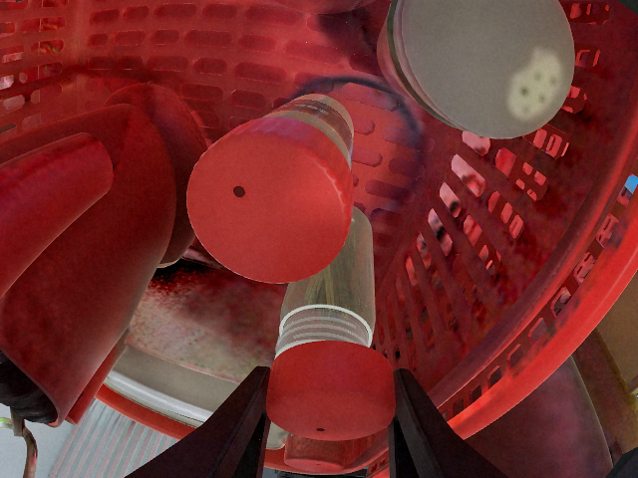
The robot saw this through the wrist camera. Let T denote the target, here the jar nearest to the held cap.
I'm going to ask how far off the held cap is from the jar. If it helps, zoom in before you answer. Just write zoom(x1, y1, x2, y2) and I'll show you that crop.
zoom(230, 238, 470, 478)
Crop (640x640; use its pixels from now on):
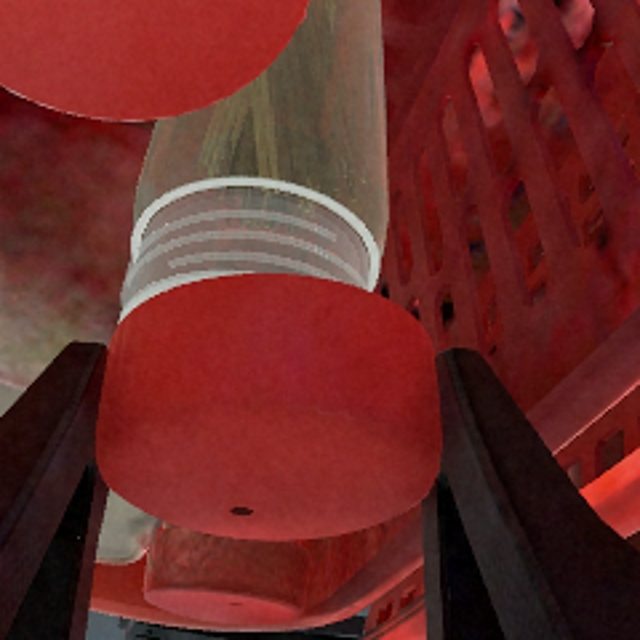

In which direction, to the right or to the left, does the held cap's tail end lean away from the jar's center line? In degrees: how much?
Right, 3°

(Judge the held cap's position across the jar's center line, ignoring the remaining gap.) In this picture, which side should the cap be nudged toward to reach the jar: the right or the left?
It should be nudged toward the left.

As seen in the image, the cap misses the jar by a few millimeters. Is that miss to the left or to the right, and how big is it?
To the right, 4.3 mm

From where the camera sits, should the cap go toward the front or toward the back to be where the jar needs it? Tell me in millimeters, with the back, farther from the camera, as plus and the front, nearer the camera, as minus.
+2.2 mm

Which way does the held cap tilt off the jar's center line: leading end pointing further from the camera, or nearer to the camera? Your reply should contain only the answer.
Further

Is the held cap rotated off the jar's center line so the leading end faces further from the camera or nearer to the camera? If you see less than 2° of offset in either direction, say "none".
none
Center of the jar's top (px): (241, 353)
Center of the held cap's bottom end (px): (271, 372)
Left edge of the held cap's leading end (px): (108, 357)
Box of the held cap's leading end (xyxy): [107, 272, 435, 444]
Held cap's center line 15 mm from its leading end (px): (267, 473)
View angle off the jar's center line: 58°
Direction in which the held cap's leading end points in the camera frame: [0.06, -0.52, 0.85]
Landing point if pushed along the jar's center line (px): (274, 348)
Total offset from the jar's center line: 4.8 mm
